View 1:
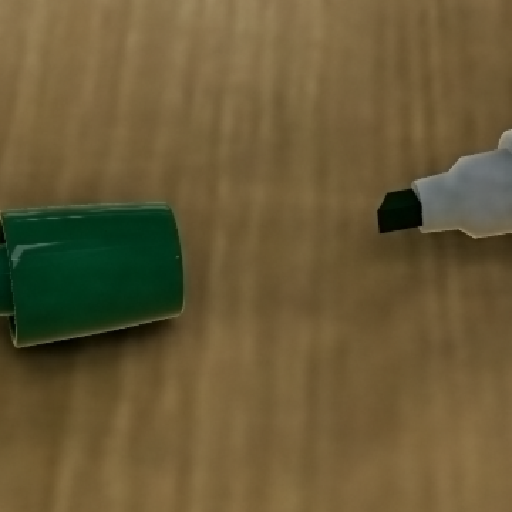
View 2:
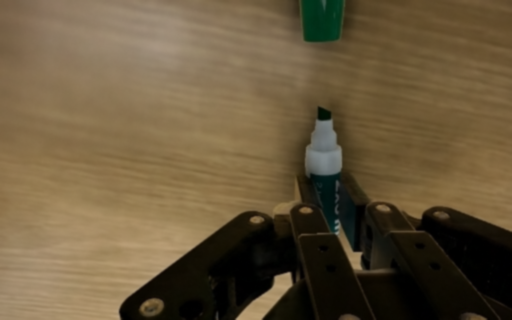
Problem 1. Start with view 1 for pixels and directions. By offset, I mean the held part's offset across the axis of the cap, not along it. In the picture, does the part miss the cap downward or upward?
It misses upward in the picture.
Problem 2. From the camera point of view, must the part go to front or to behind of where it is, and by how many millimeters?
To behind, 1.6 mm
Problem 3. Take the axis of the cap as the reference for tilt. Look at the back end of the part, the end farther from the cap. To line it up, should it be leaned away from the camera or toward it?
Away
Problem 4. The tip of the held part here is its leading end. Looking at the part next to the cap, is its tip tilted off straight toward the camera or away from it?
Its tip is tilted off away from the camera.
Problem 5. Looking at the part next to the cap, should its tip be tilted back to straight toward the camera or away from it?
Its tip should be tilted back toward the camera.
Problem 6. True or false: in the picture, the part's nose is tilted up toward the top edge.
False
